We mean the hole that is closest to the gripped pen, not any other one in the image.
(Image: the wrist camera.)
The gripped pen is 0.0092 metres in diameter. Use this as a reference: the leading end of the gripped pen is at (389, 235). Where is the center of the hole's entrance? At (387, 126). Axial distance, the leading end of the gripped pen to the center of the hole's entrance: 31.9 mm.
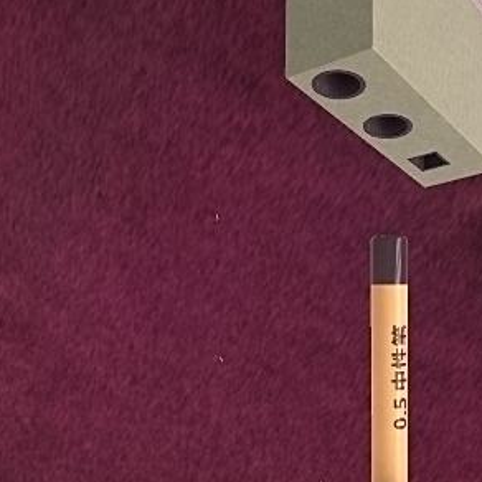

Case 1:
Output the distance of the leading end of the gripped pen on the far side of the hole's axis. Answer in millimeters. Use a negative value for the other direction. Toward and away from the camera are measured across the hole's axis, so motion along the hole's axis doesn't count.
-6
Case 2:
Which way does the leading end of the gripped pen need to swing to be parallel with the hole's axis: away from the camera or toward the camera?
away
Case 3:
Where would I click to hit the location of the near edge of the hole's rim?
(387, 116)
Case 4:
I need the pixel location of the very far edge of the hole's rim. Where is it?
(387, 136)
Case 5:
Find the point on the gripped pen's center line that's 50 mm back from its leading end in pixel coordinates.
(389, 434)
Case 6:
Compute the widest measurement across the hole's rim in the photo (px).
40 px
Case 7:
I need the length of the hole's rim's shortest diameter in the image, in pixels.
20 px
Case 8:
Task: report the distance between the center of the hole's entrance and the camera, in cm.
24.4 cm
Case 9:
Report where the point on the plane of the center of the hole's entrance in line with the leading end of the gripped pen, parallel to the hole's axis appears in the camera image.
(388, 115)
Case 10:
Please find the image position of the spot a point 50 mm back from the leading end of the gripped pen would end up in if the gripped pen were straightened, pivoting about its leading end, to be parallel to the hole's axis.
(390, 434)
